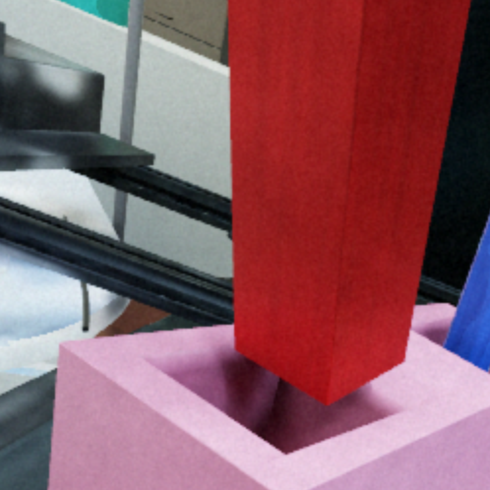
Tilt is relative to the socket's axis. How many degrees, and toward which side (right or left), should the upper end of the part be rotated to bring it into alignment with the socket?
8° to the right
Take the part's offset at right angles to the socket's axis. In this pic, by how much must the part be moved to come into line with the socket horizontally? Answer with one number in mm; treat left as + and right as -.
+3.4 mm
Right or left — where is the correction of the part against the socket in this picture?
Left
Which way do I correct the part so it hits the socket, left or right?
left
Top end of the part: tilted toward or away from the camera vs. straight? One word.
toward
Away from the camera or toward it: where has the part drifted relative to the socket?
Away from it
